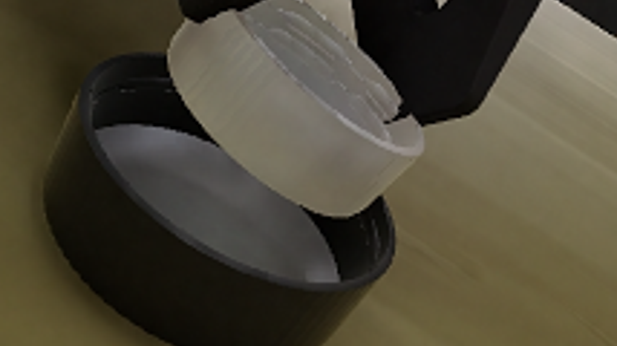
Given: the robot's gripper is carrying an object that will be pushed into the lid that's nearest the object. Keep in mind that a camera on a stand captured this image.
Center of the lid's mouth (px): (248, 157)
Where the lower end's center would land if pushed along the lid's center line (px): (248, 156)
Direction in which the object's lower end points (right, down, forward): [-0.61, 0.65, 0.44]
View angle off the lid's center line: 62 degrees
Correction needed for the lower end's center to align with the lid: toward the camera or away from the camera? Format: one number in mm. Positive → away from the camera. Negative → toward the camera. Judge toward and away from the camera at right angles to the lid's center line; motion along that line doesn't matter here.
-0.3
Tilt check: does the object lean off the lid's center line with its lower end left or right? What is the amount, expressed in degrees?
Left, 9 degrees
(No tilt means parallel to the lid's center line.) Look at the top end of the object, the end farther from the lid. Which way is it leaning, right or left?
Right
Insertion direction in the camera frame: [-0.47, 0.72, 0.52]
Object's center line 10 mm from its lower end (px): (322, 63)
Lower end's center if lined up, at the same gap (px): (267, 126)
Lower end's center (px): (268, 125)
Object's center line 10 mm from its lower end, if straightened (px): (310, 57)
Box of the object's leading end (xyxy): [163, 37, 362, 221]
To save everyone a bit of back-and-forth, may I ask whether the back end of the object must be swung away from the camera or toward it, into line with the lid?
Toward
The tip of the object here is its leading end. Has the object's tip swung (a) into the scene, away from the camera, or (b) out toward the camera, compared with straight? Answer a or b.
b
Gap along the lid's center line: 4.9 mm
